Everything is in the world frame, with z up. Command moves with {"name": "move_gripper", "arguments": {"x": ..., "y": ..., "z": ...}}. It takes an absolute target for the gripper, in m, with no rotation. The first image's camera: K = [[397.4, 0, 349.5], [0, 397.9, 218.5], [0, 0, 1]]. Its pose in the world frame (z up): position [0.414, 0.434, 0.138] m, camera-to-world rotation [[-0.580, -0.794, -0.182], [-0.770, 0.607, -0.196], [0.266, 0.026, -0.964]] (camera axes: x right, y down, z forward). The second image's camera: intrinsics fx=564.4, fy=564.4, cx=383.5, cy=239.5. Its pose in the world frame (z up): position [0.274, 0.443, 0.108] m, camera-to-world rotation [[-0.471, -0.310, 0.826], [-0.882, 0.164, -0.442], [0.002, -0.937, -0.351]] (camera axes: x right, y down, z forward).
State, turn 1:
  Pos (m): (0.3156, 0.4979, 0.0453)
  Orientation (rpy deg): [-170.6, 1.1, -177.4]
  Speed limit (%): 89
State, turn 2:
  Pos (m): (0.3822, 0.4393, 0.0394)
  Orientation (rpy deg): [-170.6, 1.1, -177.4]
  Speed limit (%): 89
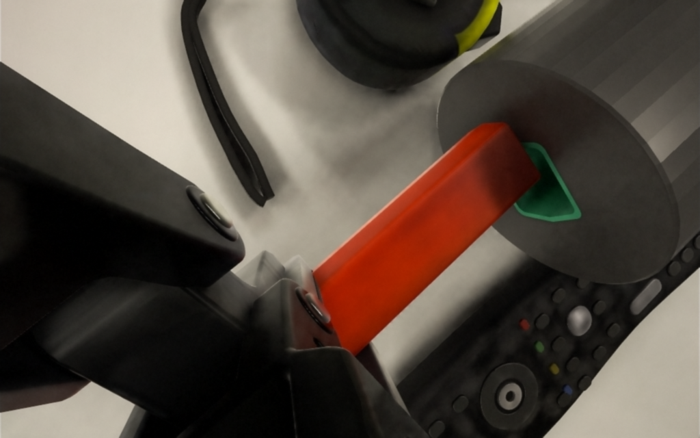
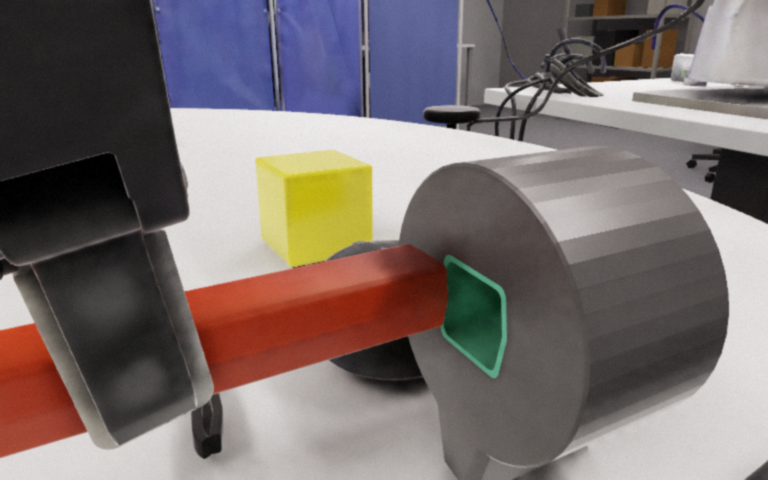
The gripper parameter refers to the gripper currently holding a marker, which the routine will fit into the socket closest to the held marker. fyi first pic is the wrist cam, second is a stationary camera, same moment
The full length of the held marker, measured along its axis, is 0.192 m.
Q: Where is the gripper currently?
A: (0.3822, 0.4393, 0.0394)
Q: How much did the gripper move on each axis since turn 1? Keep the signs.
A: (0.0666, -0.0586, -0.0059)
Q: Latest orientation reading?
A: [-170.6, 1.1, -177.4]
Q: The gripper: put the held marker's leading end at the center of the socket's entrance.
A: {"name": "move_gripper", "arguments": {"x": 0.3694, "y": 0.4344, "z": 0.0354}}
